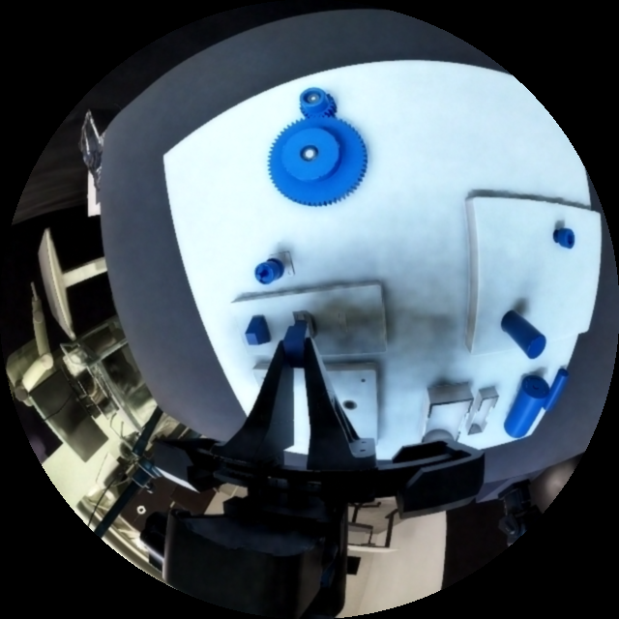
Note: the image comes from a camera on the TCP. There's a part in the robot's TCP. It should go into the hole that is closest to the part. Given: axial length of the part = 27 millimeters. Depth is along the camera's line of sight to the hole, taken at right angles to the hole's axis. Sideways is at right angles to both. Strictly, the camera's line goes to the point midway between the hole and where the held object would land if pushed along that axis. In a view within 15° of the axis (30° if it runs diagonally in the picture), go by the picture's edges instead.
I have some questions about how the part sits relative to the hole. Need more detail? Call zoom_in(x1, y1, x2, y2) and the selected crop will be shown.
zoom_in(240, 280, 340, 380)
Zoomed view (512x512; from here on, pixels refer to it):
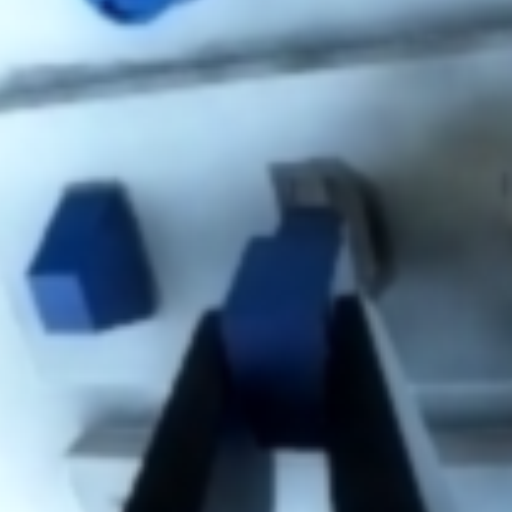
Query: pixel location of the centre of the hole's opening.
[336, 235]
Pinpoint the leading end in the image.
[322, 256]
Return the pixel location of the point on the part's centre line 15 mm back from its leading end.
[302, 324]
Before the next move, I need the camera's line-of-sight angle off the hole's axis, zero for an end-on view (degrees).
32
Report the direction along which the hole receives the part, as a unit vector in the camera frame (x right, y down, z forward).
[0.28, -0.38, 0.88]
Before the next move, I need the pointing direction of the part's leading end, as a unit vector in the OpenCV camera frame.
[0.14, -0.48, 0.86]
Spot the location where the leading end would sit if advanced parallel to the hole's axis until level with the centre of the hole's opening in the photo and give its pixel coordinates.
[337, 234]
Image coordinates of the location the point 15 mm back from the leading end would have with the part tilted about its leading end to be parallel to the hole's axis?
[285, 312]
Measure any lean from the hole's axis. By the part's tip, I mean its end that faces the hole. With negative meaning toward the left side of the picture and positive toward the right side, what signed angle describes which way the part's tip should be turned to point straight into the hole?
+10°
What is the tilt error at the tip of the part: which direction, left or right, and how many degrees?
Left, 10°
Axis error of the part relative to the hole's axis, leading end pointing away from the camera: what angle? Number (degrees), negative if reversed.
-1
